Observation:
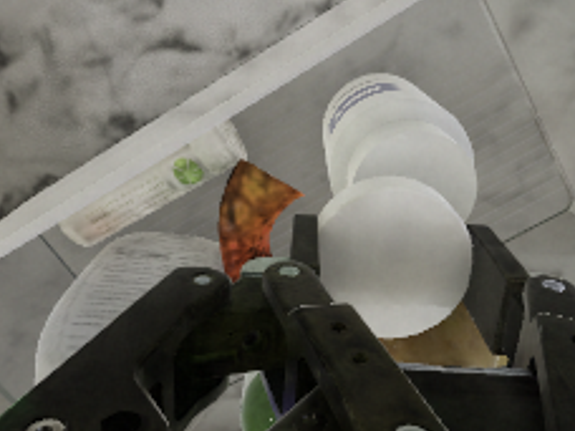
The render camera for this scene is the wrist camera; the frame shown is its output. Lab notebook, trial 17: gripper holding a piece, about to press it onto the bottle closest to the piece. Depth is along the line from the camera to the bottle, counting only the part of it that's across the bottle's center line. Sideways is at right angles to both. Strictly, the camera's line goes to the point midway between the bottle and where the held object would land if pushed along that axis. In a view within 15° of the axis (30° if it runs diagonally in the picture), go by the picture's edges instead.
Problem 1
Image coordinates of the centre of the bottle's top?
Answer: (414, 193)

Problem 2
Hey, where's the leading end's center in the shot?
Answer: (385, 249)

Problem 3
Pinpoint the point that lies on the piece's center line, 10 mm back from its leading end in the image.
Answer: (390, 262)

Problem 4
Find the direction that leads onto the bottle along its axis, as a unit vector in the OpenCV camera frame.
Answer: [-0.01, -0.35, 0.94]

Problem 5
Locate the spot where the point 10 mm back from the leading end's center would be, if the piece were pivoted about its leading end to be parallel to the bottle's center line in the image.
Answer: (390, 264)

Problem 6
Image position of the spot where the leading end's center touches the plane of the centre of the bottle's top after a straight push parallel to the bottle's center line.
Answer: (379, 231)

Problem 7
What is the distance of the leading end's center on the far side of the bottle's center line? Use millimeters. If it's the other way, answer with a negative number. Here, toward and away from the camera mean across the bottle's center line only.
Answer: +8

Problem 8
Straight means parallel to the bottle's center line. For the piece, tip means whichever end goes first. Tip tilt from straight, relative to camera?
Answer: 4° away from the camera.

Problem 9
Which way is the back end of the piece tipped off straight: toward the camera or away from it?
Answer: The back end is tipped toward the camera.

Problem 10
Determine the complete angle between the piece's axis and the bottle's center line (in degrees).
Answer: 4
